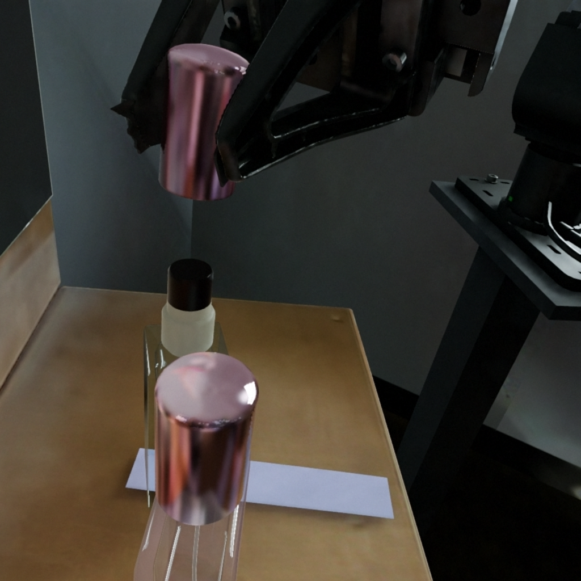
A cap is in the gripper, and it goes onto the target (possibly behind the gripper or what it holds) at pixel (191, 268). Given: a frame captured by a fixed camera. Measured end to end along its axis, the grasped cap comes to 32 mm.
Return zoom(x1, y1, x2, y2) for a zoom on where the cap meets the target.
zoom(0, 0, 320, 320)
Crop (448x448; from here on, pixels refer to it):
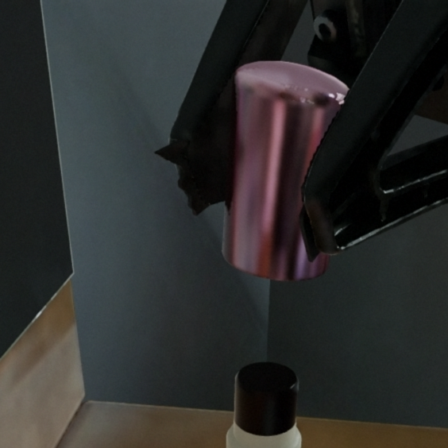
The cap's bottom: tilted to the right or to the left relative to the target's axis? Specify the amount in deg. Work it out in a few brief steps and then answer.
Bottom at (276, 258)
30 mm back along its center line: (294, 80)
If it were straight, that would be at (285, 78)
The difference has a component of 10.0 px to the right
At about 6.48 px/mm, that's 10.0 / 6.48 = 1.5 mm
Its tail end leans asin(1.5 / 30) = 3° that way, so its bottom points to the left
=> 3° left
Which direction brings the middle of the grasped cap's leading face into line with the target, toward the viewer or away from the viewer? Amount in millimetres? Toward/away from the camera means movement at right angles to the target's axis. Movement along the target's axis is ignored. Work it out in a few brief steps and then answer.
Bottom at (276, 258), target at (267, 376)
Gap along the axis ≈ 25.2 mm
Pushed straight on, it lands at (270, 378)
Its miss has a component of 1.5 px toward the viewer
Scale that way ≈ 2.59 px/mm
Offset = 1.5 / 2.59 = 0.6 mm
=> 0.6 mm away
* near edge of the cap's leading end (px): (275, 280)
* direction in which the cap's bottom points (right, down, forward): [-0.20, 0.82, 0.53]
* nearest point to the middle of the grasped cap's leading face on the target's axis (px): (272, 257)
